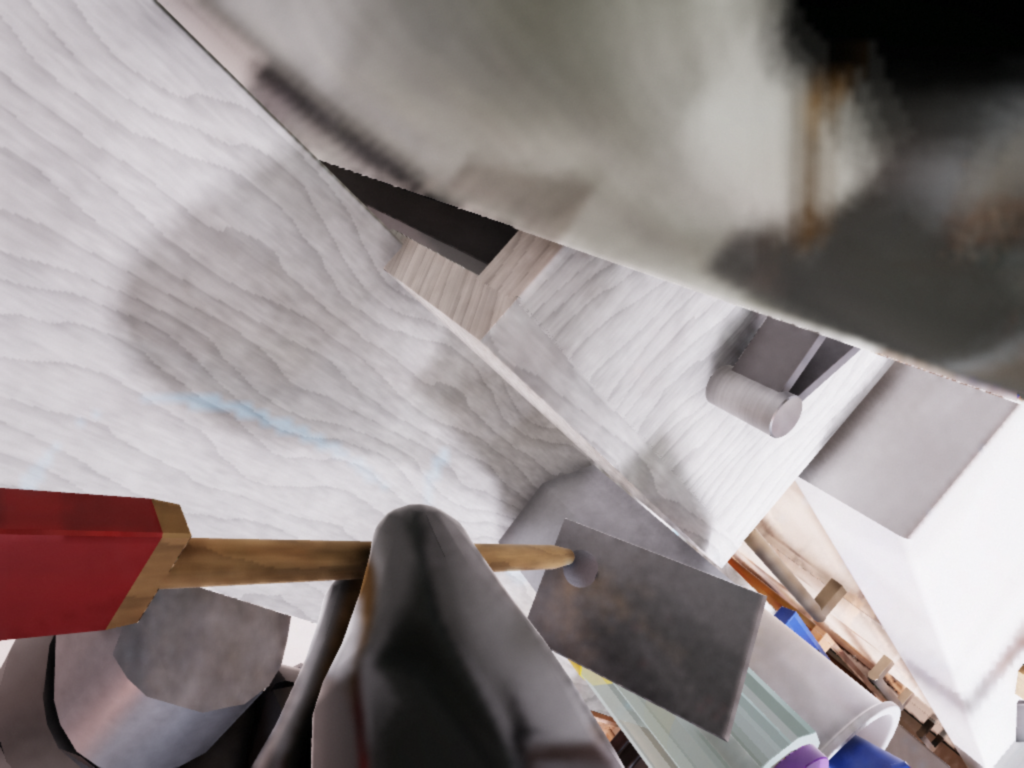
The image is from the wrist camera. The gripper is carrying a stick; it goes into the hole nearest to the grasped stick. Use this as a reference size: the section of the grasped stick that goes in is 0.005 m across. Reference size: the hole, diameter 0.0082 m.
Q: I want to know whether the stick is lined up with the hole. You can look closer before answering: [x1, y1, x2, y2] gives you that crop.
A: [500, 500, 620, 620]
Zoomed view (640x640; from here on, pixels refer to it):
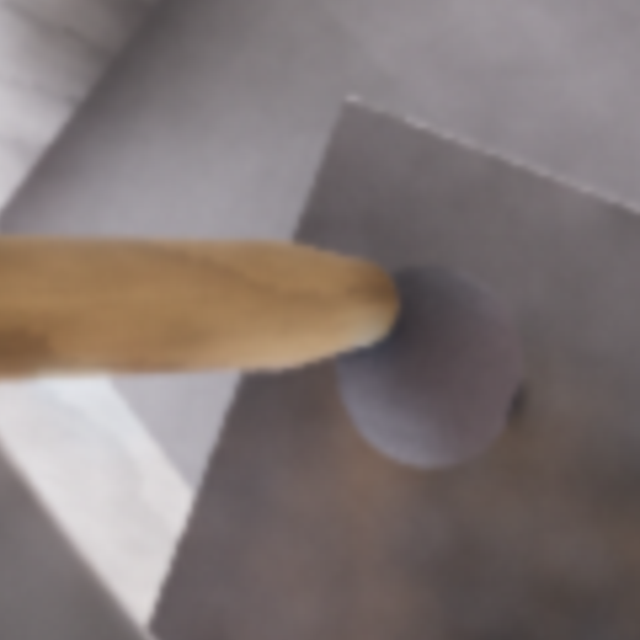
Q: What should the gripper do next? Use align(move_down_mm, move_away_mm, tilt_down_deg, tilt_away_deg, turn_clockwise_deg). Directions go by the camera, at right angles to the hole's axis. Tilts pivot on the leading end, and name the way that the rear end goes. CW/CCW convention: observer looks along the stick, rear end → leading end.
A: align(1.4, -2.9, -12, -9, 0)
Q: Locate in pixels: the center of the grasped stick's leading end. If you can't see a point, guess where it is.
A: [375, 302]
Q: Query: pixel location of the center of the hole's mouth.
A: [429, 364]
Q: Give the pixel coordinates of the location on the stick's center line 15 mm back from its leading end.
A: [194, 304]
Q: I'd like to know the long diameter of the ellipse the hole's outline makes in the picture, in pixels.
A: 202
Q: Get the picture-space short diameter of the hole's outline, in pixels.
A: 185
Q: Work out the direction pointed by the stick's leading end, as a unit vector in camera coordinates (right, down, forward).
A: [0.55, 0.24, 0.80]
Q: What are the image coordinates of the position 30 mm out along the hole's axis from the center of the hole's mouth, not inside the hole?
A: [204, 267]
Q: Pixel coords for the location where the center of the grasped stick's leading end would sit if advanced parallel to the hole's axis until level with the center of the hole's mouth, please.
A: [380, 304]
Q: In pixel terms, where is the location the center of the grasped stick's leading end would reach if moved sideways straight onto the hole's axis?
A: [424, 362]
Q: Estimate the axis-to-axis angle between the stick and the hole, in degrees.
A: 14.4
